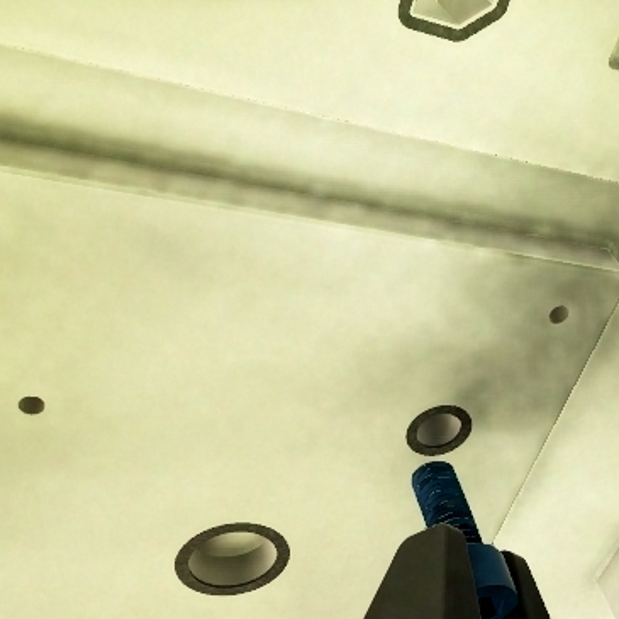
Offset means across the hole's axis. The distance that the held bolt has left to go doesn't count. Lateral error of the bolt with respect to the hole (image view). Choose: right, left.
Left

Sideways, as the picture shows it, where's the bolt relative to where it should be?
Too far left
